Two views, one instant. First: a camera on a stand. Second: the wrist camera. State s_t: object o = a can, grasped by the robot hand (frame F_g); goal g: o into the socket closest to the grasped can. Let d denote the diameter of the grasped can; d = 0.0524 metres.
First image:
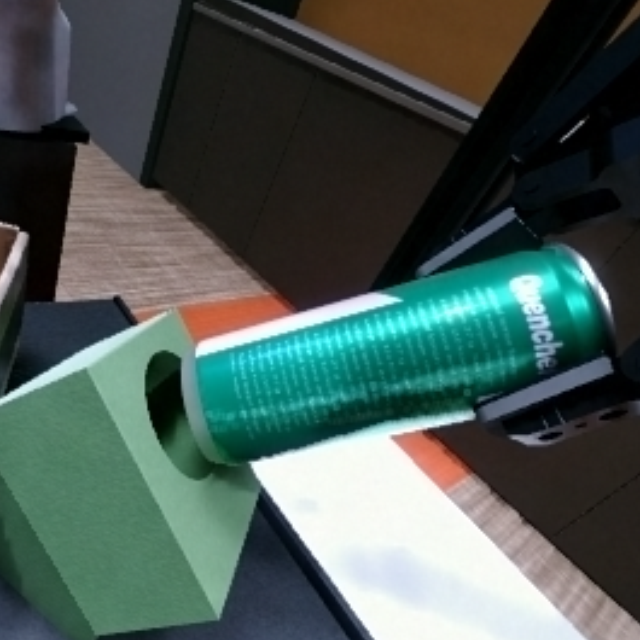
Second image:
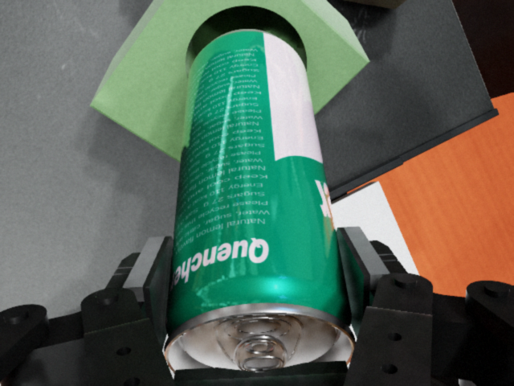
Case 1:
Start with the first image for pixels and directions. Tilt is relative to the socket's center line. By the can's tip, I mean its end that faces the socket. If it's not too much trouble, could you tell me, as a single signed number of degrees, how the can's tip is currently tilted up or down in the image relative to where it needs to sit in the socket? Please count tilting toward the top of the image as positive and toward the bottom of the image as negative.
+5.3°
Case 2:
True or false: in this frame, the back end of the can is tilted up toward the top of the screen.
False
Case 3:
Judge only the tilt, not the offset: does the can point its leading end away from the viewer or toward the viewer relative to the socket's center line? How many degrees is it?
8.5 degrees toward
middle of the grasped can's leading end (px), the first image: [201, 406]
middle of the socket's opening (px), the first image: [184, 413]
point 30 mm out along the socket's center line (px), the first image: [248, 391]
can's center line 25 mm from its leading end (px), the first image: [260, 392]
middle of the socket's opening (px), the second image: [246, 67]
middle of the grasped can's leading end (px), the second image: [247, 75]
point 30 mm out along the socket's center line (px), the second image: [248, 97]
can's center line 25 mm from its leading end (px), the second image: [249, 109]
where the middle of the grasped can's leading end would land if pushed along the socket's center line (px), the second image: [247, 67]
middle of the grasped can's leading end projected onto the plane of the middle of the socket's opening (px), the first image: [183, 412]
